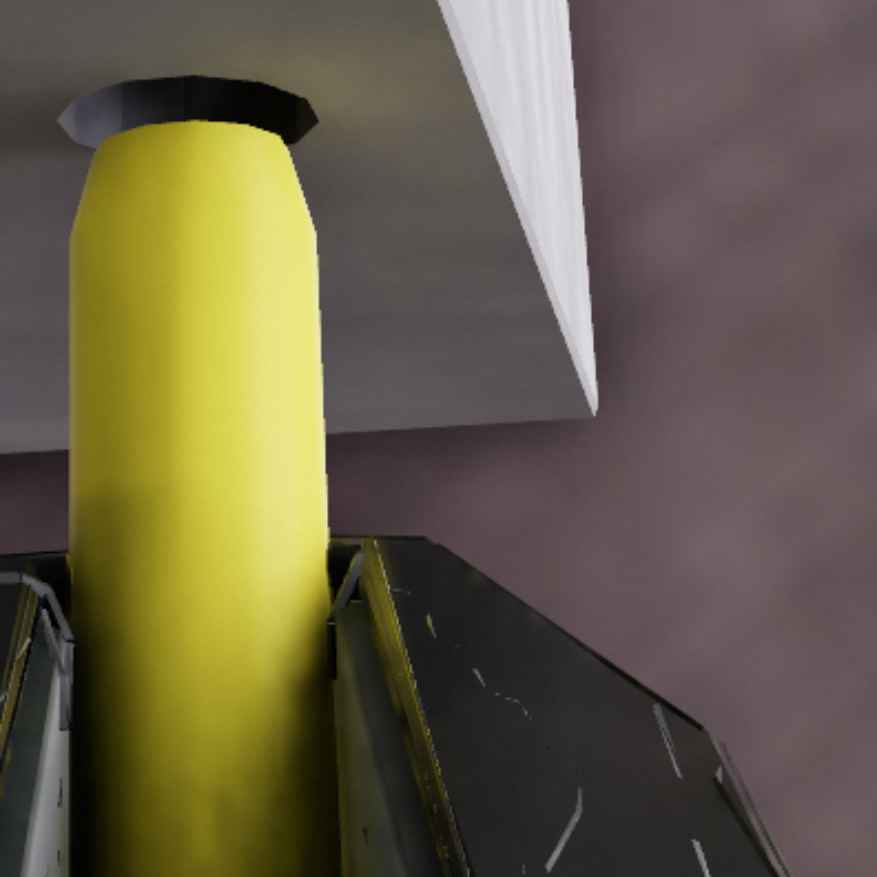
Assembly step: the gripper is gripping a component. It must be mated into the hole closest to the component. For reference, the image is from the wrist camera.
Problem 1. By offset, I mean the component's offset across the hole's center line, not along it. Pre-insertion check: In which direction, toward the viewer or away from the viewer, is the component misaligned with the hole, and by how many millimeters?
Toward the viewer, 2 mm
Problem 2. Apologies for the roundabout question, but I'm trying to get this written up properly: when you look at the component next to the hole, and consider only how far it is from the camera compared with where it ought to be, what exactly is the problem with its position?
It's too close to the camera
